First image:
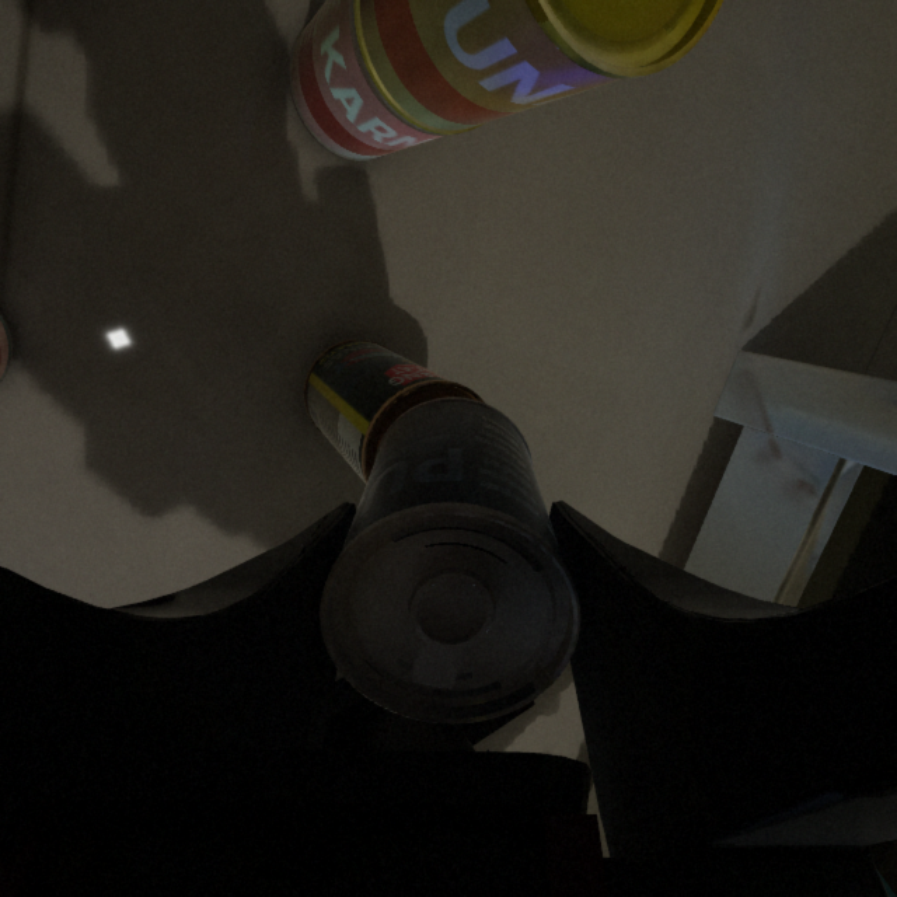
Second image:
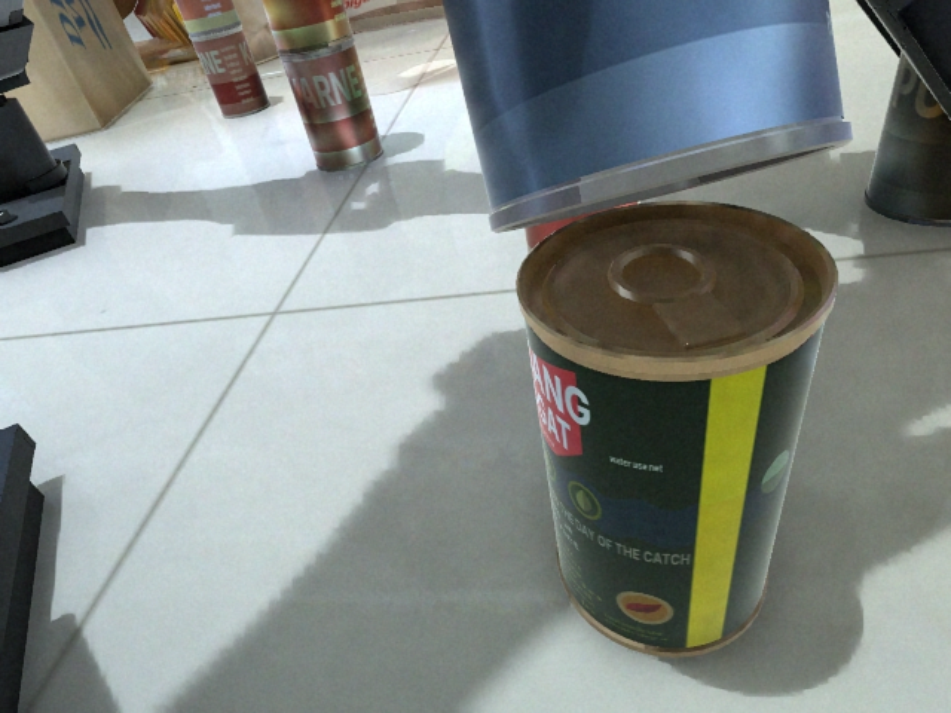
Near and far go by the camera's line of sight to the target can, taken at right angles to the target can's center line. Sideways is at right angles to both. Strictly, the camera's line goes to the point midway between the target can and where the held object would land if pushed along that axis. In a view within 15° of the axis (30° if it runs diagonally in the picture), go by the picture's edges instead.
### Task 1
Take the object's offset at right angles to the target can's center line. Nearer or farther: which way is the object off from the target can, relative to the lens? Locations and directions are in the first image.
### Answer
Farther
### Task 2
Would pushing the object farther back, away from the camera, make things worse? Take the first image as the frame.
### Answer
Yes
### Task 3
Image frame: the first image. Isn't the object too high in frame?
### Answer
No
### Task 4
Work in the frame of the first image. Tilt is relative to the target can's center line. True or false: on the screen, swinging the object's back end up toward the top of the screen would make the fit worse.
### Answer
False
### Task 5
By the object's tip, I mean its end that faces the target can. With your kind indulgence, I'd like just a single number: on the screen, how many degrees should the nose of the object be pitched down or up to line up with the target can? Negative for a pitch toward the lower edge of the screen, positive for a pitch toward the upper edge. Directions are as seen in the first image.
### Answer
-18°
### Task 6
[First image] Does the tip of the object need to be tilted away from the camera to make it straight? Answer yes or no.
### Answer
no
